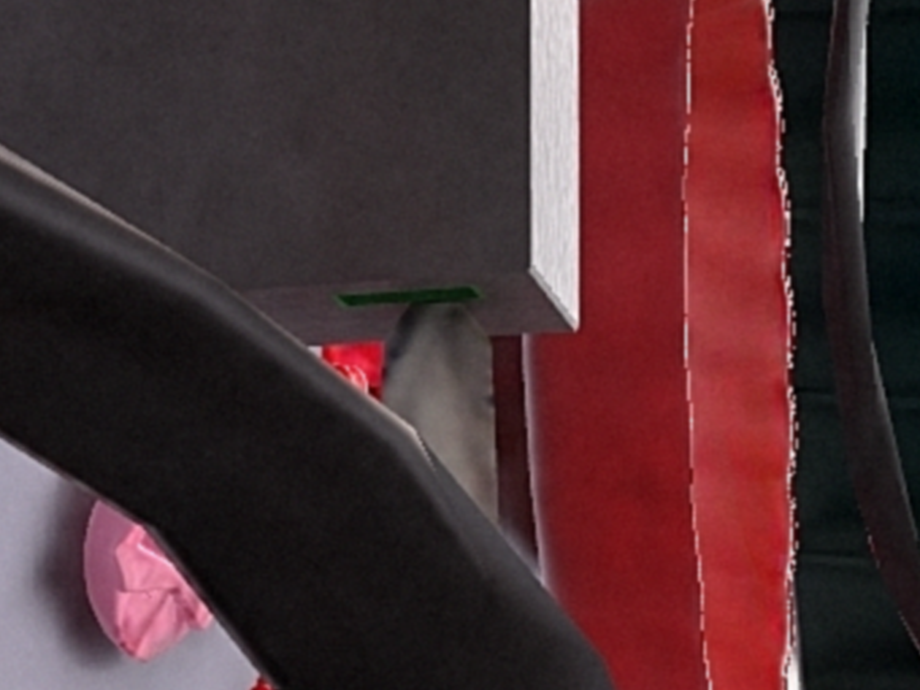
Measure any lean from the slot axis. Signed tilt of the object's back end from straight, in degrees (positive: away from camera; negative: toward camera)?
+2°
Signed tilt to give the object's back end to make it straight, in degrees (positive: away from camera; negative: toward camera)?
-2°
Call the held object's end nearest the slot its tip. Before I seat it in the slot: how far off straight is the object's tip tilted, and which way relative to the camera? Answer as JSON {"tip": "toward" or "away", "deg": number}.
{"tip": "toward", "deg": 2}
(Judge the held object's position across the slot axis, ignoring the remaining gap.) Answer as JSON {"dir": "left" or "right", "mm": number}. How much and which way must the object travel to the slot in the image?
{"dir": "left", "mm": 2.2}
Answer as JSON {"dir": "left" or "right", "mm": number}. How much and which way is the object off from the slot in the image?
{"dir": "right", "mm": 2.2}
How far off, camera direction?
1.5 mm too far from the camera.
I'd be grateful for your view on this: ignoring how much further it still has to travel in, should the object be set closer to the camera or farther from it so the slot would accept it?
closer
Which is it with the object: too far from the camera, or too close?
Too far from the camera, 1.5 mm.
